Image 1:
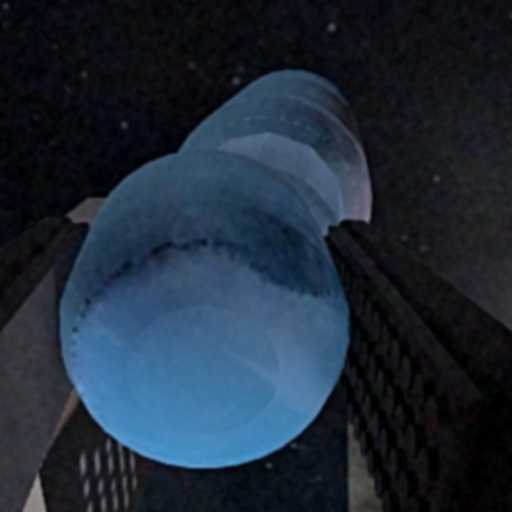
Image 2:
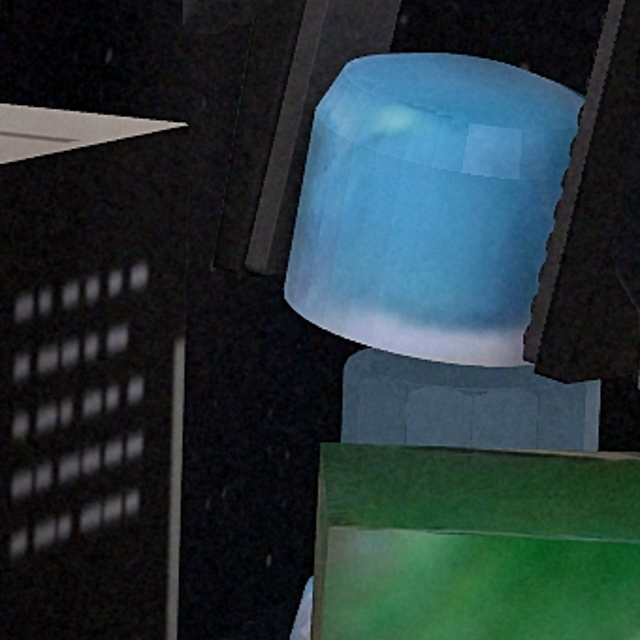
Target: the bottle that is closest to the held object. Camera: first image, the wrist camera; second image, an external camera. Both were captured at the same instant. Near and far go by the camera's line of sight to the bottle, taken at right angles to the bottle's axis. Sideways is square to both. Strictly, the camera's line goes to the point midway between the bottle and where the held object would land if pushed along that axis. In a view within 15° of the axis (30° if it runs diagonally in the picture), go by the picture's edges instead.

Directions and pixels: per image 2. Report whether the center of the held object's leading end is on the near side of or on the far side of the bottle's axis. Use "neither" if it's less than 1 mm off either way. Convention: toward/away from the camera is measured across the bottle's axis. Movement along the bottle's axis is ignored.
far side
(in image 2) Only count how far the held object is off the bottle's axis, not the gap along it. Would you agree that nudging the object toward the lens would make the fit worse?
No
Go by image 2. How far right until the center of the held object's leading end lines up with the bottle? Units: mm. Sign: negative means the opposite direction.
6
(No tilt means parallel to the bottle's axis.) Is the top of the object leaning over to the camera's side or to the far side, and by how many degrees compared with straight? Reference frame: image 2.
To the camera's side, 7 degrees.
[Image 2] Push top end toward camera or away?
away
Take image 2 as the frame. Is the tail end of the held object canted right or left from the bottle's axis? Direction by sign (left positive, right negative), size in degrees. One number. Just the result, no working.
-8
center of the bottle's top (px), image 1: (248,257)
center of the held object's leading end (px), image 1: (205,266)
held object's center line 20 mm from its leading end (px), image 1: (204,325)
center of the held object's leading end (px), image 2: (431,314)
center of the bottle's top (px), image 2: (473,364)
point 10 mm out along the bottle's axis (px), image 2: (476,288)
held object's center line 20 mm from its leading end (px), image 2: (457,166)
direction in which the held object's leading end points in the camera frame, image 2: [-0.16, 0.94, 0.29]
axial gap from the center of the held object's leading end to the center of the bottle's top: 6 mm
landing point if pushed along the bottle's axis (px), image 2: (429,358)
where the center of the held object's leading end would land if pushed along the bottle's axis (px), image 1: (211,254)
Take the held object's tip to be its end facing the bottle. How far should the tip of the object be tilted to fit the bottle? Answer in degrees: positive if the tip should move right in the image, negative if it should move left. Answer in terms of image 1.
+10°
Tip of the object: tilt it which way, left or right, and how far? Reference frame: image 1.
10° to the right
